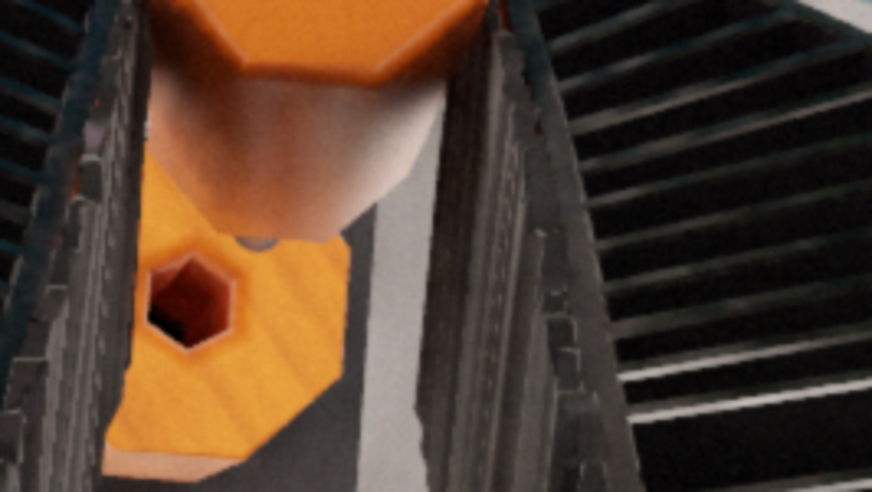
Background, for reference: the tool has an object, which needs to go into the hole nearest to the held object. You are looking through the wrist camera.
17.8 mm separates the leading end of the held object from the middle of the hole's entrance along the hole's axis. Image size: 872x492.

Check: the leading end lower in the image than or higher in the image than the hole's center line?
Higher

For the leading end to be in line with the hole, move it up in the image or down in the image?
Down

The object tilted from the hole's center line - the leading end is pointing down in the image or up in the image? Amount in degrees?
Down, 2 deg

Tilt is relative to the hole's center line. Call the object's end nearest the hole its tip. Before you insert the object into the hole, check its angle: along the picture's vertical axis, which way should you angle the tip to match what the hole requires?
Up

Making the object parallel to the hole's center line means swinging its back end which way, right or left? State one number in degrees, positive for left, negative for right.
-4
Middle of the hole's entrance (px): [192, 298]
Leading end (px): [257, 228]
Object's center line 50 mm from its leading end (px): [283, 106]
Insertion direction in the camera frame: [-0.14, 0.18, 0.97]
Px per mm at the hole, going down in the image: 14.1
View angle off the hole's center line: 7 deg
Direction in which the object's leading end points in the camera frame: [-0.07, 0.21, 0.97]
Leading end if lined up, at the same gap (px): [213, 276]
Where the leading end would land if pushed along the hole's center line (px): [233, 253]
